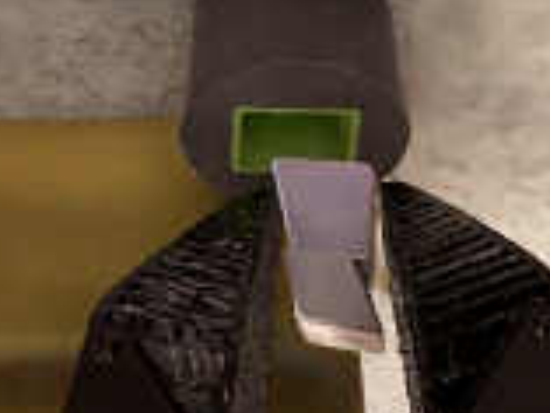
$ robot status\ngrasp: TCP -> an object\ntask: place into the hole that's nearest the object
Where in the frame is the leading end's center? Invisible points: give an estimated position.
(325, 177)

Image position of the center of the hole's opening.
(294, 141)

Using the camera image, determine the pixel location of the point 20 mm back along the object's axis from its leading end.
(317, 271)

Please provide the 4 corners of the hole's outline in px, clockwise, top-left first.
(241, 111), (353, 114), (345, 170), (239, 168)

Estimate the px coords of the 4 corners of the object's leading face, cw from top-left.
(272, 154), (374, 161), (377, 199), (280, 192)

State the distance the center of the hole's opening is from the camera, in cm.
21.5 cm

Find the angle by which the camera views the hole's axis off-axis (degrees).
53°

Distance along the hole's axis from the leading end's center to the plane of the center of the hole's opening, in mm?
8.2 mm

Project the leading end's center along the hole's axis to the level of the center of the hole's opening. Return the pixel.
(323, 145)

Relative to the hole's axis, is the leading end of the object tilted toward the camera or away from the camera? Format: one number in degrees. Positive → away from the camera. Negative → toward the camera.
-9

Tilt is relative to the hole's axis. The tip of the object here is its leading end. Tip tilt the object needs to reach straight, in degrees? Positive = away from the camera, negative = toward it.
+9°

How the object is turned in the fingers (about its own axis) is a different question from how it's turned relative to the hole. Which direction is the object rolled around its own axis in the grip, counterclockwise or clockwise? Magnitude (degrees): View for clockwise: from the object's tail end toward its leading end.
0°

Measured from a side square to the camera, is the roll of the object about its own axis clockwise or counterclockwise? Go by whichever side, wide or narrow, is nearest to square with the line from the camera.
counterclockwise

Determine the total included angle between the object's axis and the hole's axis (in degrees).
12°
